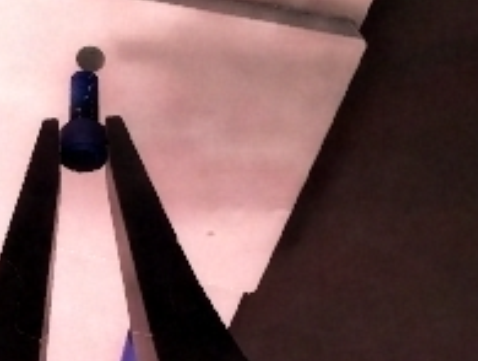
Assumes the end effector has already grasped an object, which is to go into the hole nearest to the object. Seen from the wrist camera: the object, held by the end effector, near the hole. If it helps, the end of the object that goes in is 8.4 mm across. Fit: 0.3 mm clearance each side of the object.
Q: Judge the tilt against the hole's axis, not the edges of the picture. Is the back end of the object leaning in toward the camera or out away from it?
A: away

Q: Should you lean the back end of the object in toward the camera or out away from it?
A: toward

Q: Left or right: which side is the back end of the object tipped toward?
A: Right

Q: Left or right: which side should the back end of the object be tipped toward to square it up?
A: Left
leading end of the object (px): (84, 79)
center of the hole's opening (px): (90, 59)
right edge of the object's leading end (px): (98, 81)
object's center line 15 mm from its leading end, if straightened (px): (75, 105)
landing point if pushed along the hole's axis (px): (90, 61)
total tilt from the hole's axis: 18°
